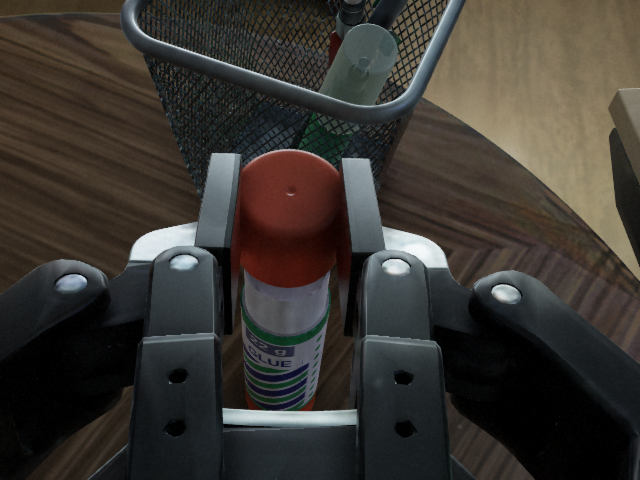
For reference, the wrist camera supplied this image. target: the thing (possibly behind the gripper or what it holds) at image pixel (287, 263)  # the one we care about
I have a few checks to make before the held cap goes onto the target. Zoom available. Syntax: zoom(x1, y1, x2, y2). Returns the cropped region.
zoom(180, 150, 400, 370)
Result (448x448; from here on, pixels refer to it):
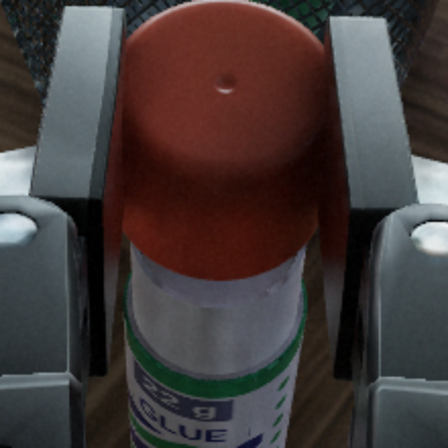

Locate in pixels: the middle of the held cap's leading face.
[218, 187]

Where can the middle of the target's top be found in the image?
[219, 230]

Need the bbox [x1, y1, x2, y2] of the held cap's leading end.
[110, 100, 325, 282]

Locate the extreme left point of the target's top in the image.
[129, 225]

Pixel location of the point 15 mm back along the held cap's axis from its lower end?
[223, 117]

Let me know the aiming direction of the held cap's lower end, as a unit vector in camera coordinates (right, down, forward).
[-0.07, 0.54, 0.84]

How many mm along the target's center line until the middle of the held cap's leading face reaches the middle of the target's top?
14.4 mm

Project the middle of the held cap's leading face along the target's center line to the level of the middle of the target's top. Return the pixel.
[215, 247]

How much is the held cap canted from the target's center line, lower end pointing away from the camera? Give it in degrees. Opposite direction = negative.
0

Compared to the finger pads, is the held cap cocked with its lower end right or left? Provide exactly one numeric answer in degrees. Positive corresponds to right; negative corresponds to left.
-1

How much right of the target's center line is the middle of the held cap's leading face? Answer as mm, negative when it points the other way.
-0.4

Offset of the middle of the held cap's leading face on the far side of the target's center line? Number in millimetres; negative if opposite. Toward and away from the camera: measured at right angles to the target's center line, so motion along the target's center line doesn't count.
-2.6

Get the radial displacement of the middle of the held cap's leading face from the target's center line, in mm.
2.7
